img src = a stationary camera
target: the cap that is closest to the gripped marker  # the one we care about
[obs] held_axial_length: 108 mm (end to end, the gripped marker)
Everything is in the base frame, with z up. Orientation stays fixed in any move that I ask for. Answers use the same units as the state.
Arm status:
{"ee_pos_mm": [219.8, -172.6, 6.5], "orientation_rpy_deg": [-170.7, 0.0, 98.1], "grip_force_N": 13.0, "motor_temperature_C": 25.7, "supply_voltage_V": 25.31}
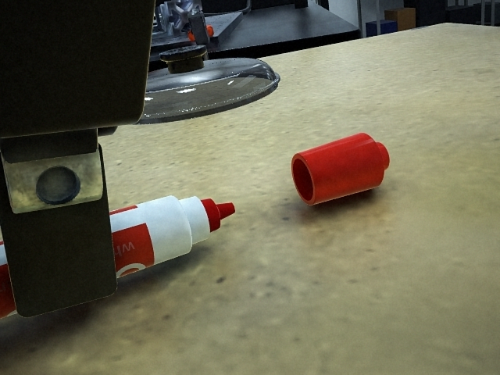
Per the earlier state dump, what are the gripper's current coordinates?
[219.8, -172.6, 6.5]
